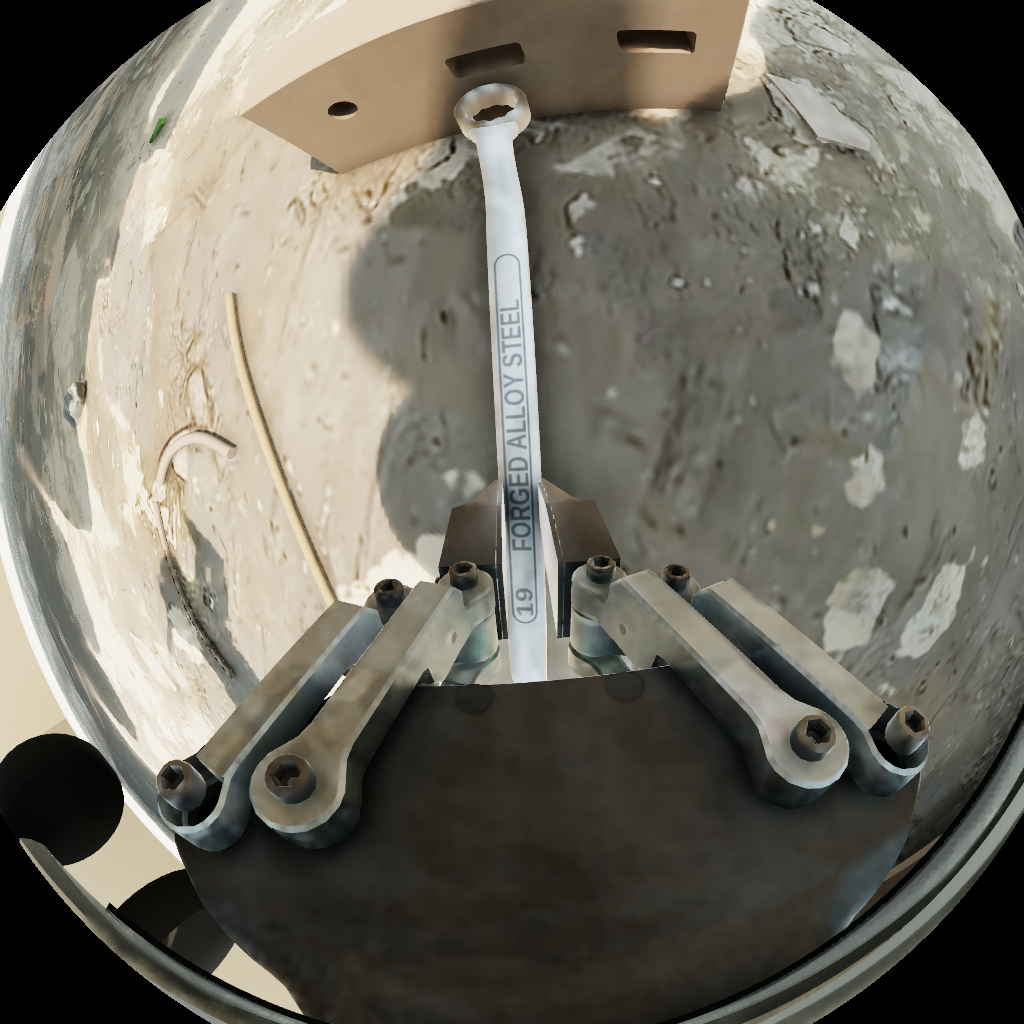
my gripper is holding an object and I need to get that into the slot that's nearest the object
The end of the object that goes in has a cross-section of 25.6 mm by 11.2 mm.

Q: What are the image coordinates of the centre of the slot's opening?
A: (485, 60)
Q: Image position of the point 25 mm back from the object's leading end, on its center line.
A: (493, 134)
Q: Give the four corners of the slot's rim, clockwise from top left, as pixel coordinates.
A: (443, 60), (519, 41), (527, 62), (456, 79)
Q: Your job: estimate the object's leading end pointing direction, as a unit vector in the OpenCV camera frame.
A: [-0.05, -0.98, -0.17]
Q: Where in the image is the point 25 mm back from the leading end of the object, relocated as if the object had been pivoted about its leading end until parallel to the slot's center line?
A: (494, 137)
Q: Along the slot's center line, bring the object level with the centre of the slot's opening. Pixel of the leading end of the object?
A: (491, 84)
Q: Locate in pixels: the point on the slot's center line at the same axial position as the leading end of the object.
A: (486, 68)
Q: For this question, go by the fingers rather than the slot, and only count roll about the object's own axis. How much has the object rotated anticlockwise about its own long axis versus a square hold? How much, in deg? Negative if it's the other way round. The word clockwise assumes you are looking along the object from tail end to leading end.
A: 11.2
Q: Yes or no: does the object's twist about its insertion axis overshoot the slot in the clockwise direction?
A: Yes
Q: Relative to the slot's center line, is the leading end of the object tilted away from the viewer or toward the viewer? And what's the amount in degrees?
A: 4.3 deg away
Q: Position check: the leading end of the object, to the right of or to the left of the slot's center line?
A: right
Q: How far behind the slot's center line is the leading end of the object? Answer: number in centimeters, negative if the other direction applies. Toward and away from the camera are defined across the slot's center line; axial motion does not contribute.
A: 1.4
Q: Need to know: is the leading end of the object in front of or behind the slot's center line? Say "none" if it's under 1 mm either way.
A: behind
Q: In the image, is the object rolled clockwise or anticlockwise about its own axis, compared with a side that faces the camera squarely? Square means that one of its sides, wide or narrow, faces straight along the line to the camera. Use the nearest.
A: anticlockwise
